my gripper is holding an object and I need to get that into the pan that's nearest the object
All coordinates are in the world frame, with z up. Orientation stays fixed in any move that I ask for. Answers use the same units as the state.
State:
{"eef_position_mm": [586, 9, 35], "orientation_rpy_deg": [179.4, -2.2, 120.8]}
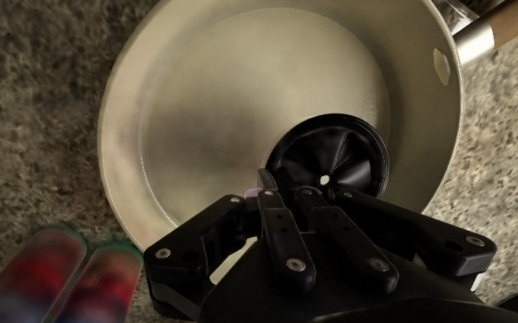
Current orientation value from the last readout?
[179.4, -2.2, 120.8]
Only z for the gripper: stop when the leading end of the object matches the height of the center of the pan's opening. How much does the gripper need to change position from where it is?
[0, 0, -4]
